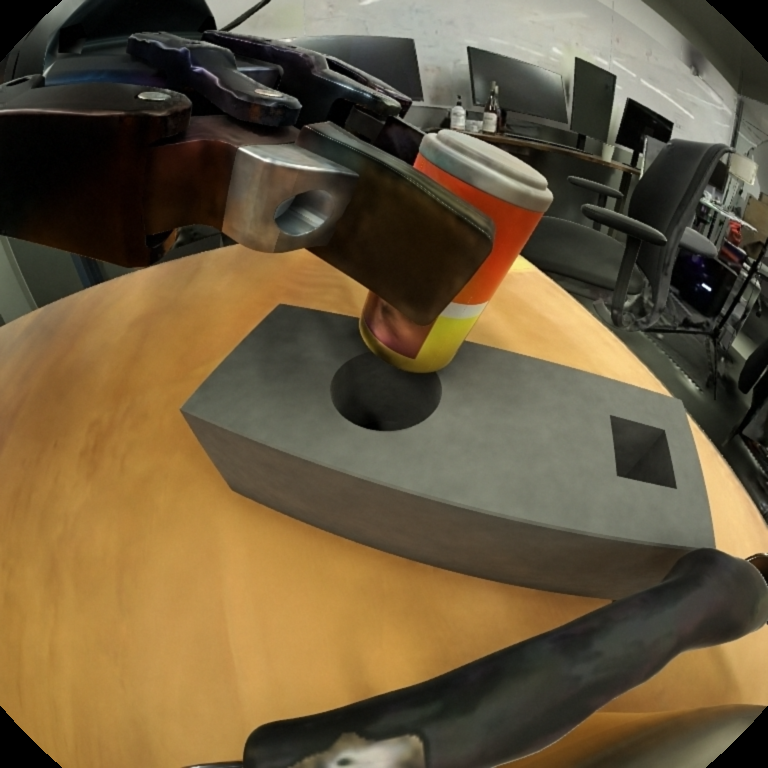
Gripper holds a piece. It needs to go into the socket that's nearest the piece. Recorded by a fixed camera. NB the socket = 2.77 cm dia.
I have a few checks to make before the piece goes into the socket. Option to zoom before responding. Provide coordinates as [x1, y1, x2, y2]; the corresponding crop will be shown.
[200, 100, 660, 560]
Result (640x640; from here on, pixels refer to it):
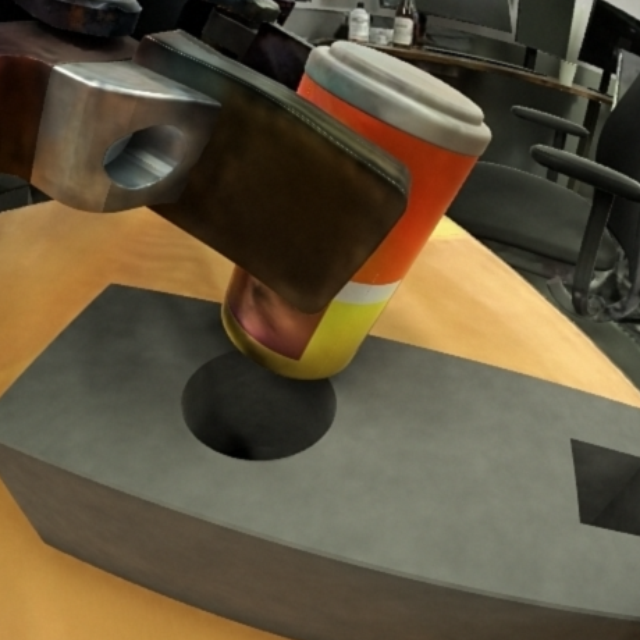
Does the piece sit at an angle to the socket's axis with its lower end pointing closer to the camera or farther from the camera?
Farther
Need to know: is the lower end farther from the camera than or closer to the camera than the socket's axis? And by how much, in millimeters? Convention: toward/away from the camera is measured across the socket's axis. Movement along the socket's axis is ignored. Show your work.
Lower end at [288, 326], socket at [259, 397]
Gap along the axis ≈ 5.5 mm
Pushed straight in, it lands at [287, 348]
Its miss has a component of 50.2 px farther from the camera
Scale that way ≈ 3.6 px/mm
Offset = 50.2 / 3.6 = 13.9 mm
Answer: 13.9 mm farther
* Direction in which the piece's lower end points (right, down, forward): [-0.29, 0.59, 0.76]
